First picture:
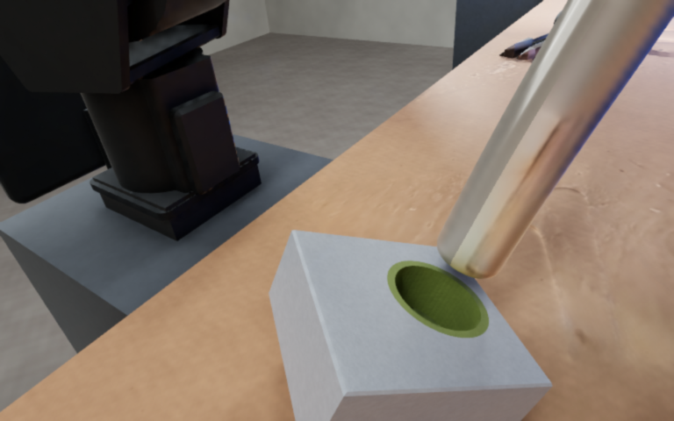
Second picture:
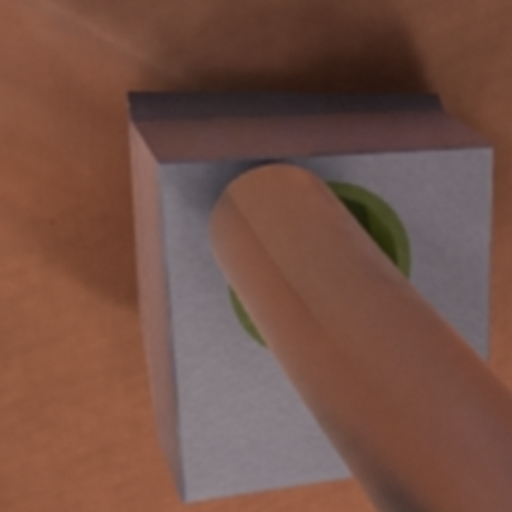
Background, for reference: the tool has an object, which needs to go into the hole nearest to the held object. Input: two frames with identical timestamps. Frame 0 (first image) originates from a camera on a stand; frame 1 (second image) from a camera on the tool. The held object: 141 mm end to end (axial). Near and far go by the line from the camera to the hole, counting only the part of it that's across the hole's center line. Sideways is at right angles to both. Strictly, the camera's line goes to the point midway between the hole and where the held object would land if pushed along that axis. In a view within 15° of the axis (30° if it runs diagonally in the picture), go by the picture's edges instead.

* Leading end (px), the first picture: (465, 258)
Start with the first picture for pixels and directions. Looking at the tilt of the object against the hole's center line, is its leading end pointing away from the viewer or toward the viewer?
Away
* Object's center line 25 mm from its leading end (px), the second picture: (321, 287)
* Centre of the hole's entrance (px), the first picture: (437, 296)
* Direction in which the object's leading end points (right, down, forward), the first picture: [-0.30, 0.80, 0.53]
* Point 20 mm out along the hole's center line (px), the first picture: (475, 236)
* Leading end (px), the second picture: (271, 222)
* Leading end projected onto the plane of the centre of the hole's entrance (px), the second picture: (261, 209)
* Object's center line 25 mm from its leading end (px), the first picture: (510, 185)
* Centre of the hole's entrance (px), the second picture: (322, 272)
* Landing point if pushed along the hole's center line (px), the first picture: (454, 276)
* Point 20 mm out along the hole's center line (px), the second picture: (358, 318)
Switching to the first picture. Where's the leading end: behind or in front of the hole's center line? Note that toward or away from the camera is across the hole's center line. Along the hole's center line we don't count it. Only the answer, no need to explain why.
Behind
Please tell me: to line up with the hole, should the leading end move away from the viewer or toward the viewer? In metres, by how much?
0.014 m toward
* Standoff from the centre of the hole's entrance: 0.007 m
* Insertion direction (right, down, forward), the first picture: [-0.34, 0.81, 0.48]
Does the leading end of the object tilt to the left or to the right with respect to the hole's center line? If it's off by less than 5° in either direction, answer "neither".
neither
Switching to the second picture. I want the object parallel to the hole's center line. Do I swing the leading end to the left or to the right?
Right
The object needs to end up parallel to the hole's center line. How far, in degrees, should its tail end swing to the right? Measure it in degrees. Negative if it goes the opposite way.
-2
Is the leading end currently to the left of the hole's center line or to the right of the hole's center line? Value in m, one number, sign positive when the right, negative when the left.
-0.008
